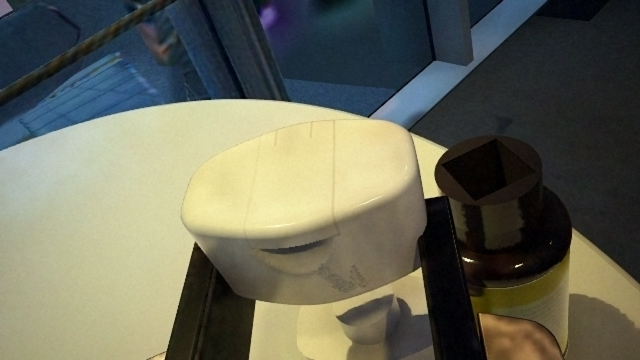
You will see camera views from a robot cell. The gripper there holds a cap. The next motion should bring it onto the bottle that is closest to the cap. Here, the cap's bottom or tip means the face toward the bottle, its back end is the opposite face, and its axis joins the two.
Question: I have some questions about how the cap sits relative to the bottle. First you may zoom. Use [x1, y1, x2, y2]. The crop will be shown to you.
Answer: [140, 30, 470, 360]
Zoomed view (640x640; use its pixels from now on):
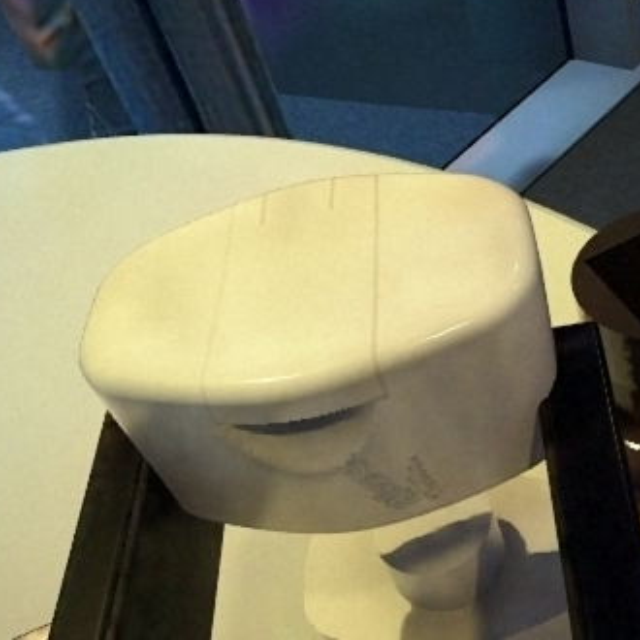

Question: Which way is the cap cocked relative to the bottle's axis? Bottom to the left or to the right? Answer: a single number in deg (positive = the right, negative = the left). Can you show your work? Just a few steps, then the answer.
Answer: Bottom at (359, 416)
20 mm back along its center line: (305, 294)
If it were straight, that would be at (301, 291)
The difference has a component of 2.1 px to the right
At about 9.96 px/mm, that's 2.1 / 9.96 = 0.2 mm
Its back end leans asin(0.2 / 20) = 1° that way, so its bottom points to the left
Answer: -1

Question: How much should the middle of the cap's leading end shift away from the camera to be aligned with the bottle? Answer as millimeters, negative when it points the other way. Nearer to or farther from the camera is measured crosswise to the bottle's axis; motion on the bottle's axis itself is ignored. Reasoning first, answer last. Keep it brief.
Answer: Bottom at (359, 416), bottle at (429, 518)
Gap along the axis ≈ 35.5 mm
Pushed straight on, it lands at (435, 579)
Its miss has a component of 58.3 px nearer to the camera
Scale that way ≈ 6.01 px/mm
Offset = 58.3 / 6.01 = 9.7 mm
Answer: 9.7

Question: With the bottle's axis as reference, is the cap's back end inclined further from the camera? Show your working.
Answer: If it were straight, the cap would be seen about 44° from end-on
It's seen about 41° from end-on
Its back end leans 44 - 41 = 3° nearer to the camera, so its bottom points further from the camera
Answer: no

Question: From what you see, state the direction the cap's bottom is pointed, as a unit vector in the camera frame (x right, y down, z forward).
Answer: [0.28, 0.70, 0.66]

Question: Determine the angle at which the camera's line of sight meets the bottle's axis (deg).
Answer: 37
